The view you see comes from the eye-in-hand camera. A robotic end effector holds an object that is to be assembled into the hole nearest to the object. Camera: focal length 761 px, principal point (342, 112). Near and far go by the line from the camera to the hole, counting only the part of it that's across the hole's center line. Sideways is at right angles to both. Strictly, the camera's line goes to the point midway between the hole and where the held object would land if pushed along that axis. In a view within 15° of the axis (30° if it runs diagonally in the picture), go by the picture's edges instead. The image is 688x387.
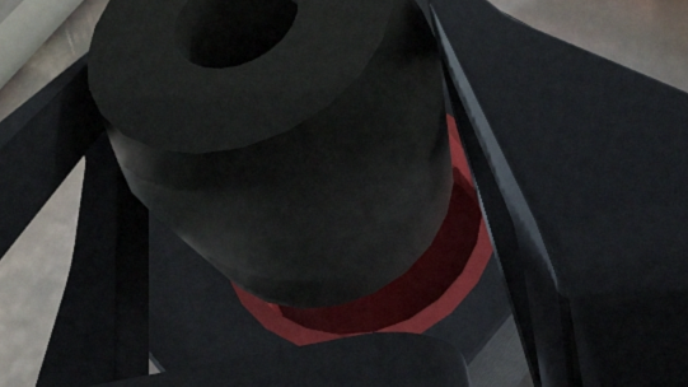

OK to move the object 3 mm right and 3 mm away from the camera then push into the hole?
Yes. It's already straight, so go ahead.
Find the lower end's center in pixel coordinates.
(323, 183)
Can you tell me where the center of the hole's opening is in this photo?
(355, 210)
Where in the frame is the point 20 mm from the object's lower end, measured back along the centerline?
(291, 122)
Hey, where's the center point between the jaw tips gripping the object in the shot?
(272, 35)
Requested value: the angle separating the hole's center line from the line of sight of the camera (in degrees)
30
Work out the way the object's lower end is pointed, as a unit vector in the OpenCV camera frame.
[0.24, 0.57, 0.79]
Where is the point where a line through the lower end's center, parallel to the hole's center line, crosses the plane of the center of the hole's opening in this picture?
(347, 228)
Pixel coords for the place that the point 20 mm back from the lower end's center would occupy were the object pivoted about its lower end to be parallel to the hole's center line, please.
(290, 124)
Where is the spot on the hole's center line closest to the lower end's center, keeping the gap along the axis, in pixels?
(331, 163)
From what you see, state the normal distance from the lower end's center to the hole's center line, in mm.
4
